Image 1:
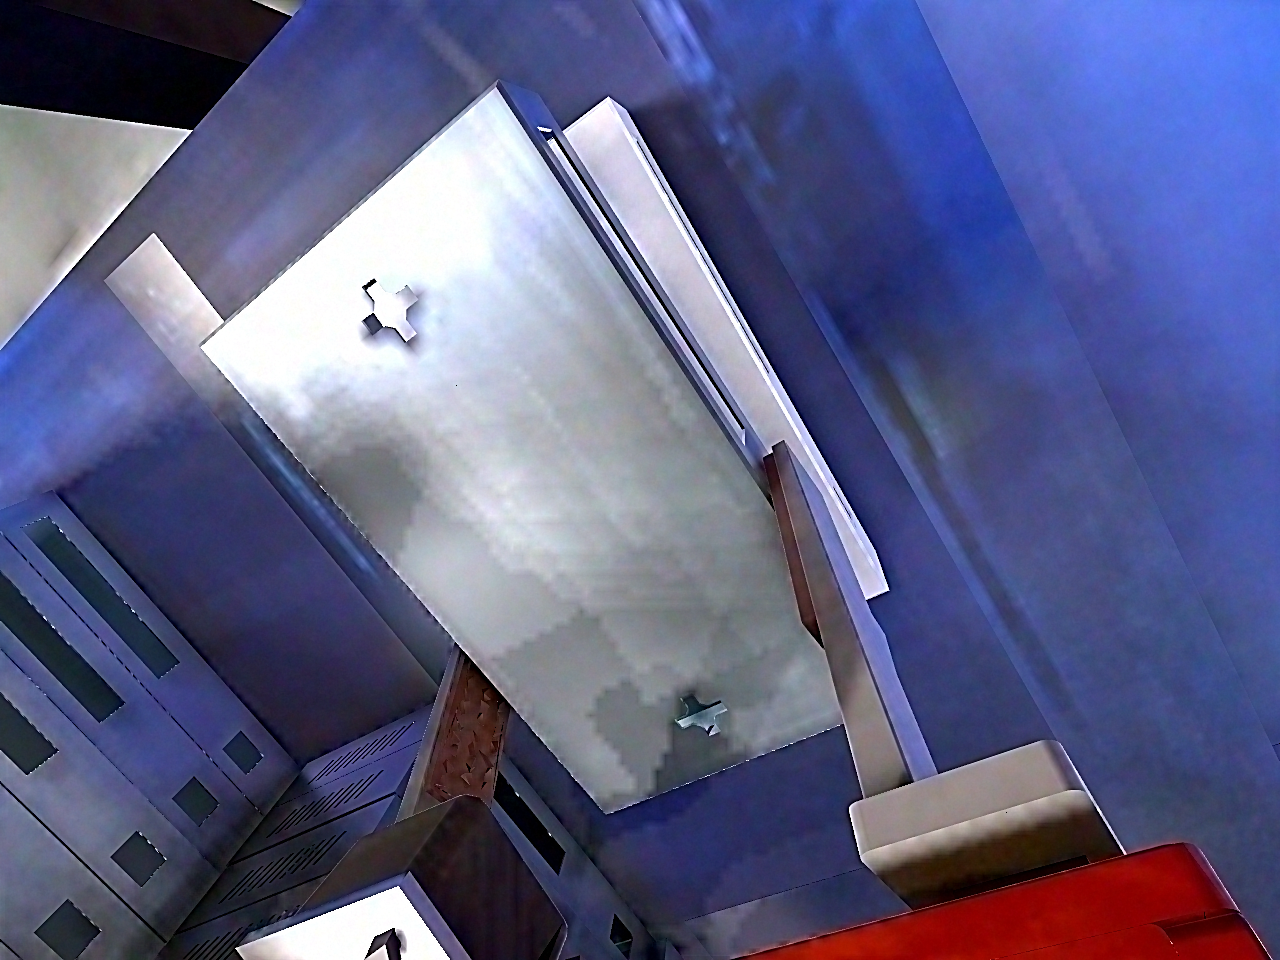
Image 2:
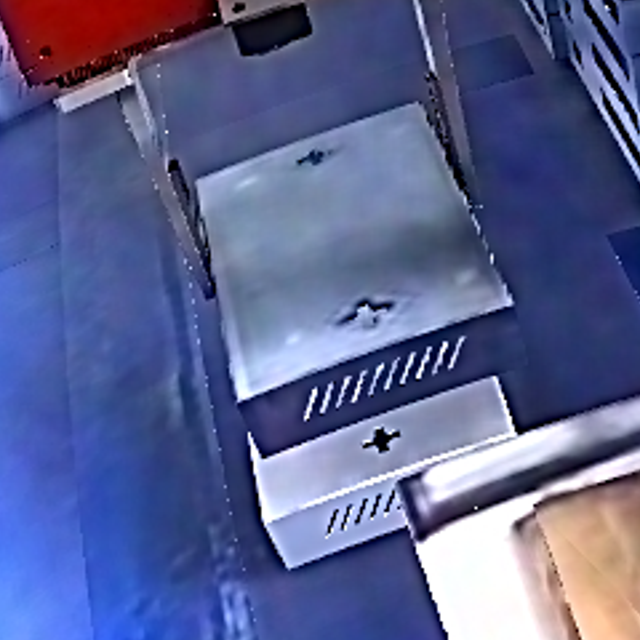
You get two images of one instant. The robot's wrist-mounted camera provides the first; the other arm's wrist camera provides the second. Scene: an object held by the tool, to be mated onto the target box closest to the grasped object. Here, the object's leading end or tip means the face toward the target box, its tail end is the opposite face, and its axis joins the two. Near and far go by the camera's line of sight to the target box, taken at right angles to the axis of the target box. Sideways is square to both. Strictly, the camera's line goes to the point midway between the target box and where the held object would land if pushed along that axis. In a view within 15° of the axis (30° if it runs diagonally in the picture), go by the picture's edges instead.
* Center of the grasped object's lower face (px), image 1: [587, 483]
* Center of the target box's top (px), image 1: [628, 443]
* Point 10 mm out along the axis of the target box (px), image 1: [622, 454]
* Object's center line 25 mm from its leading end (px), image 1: [566, 525]
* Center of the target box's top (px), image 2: [353, 340]
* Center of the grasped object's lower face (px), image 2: [354, 286]
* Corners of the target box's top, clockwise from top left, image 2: [221, 272], [435, 197], [517, 433], [262, 523]
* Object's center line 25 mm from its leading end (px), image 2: [337, 235]
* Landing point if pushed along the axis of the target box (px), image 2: [372, 335]
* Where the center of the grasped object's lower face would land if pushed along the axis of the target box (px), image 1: [606, 451]
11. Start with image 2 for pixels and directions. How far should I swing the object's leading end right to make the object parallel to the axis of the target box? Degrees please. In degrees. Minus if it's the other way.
1
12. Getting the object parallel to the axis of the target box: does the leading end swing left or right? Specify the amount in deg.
Right, 1 deg
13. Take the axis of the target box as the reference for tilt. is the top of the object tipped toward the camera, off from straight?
no
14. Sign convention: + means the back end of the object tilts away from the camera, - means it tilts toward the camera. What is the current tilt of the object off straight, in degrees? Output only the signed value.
+2
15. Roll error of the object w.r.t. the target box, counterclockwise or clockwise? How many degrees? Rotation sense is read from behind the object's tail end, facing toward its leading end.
Counterclockwise, 2 deg
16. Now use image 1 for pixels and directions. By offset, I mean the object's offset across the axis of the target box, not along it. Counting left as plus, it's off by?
4.4 mm
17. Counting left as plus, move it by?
-4.4 mm
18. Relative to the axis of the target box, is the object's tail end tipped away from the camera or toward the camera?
Away
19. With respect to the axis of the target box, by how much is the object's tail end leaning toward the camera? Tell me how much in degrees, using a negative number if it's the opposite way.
-2
